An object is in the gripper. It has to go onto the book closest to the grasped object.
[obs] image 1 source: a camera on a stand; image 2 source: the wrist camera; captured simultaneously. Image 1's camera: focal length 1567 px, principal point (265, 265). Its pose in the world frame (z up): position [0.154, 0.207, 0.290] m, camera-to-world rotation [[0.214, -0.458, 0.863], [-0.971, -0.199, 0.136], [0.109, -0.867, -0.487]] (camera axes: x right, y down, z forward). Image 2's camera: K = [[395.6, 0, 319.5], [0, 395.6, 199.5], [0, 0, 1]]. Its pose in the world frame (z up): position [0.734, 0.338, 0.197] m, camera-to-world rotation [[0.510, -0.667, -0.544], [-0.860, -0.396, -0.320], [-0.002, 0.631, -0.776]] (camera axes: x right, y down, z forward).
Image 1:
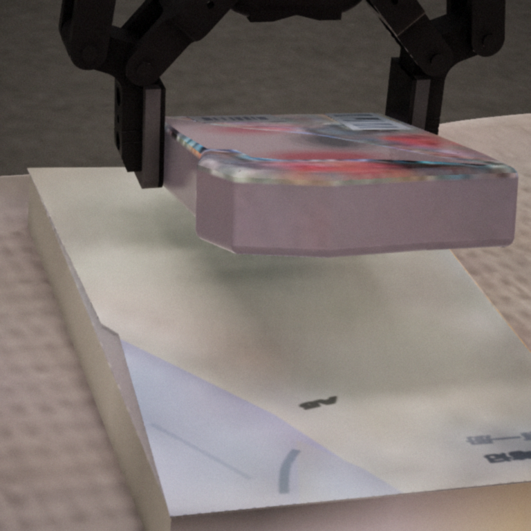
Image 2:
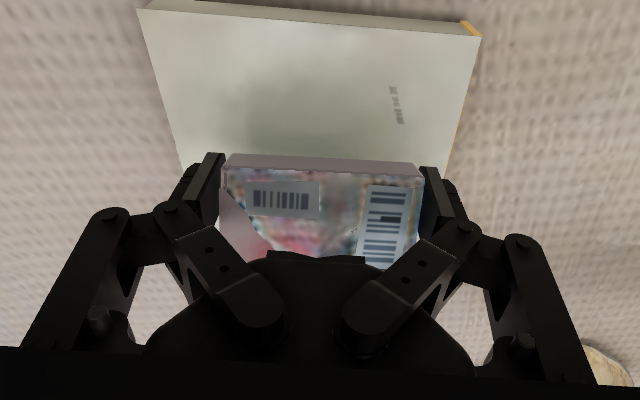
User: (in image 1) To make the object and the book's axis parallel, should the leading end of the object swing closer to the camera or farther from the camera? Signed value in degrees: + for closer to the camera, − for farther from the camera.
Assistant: -16
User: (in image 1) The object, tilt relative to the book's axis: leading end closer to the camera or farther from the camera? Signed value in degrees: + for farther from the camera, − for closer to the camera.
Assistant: -16
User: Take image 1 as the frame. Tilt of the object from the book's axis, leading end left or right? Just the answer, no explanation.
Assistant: right
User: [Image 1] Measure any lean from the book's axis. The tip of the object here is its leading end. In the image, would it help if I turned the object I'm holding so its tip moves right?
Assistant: No
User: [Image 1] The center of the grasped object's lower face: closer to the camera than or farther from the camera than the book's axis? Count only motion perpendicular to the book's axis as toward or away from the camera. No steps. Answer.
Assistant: closer
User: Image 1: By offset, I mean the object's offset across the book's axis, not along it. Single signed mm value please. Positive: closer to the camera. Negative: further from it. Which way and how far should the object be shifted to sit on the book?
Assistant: -8
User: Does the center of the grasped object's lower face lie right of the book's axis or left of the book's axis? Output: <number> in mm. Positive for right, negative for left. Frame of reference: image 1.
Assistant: +3
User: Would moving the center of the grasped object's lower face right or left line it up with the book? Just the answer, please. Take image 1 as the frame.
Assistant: left
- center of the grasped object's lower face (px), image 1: (313, 215)
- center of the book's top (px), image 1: (291, 300)
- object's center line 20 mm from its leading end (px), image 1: (315, 153)
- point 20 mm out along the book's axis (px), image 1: (298, 248)
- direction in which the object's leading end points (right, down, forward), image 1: [-0.02, 0.97, 0.23]
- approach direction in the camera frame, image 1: [-0.11, 0.87, 0.49]
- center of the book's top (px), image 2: (311, 210)
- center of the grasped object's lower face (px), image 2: (309, 271)
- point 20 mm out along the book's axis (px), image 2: (310, 234)
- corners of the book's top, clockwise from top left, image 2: (136, 10), (488, 18), (406, 319), (213, 317)
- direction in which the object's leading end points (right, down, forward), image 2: [-0.01, -0.38, 0.92]
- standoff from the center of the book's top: 37 mm
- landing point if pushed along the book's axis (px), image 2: (311, 222)
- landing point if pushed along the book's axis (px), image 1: (299, 314)
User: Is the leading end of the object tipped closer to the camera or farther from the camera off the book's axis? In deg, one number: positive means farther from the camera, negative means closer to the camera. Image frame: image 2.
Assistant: +17
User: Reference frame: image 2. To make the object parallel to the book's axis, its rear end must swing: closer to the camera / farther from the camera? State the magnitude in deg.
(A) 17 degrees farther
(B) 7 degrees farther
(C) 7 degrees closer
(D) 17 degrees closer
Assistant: A
